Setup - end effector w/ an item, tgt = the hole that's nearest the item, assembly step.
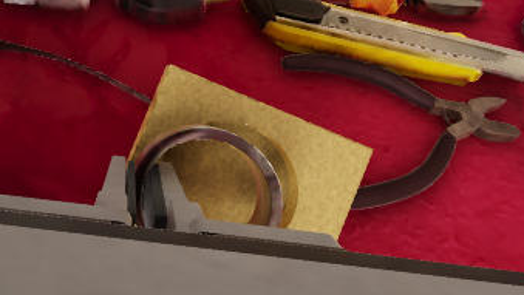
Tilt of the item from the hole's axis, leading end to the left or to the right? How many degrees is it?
0°

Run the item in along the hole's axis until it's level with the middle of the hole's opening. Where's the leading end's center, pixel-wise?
[198, 188]

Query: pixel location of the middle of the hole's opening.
[228, 188]

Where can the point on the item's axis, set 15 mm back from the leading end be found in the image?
[206, 200]

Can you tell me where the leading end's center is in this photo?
[199, 190]

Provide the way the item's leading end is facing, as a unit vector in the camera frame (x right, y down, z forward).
[-0.03, 0.03, 1.00]

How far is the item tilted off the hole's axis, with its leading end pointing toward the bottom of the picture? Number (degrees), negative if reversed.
0
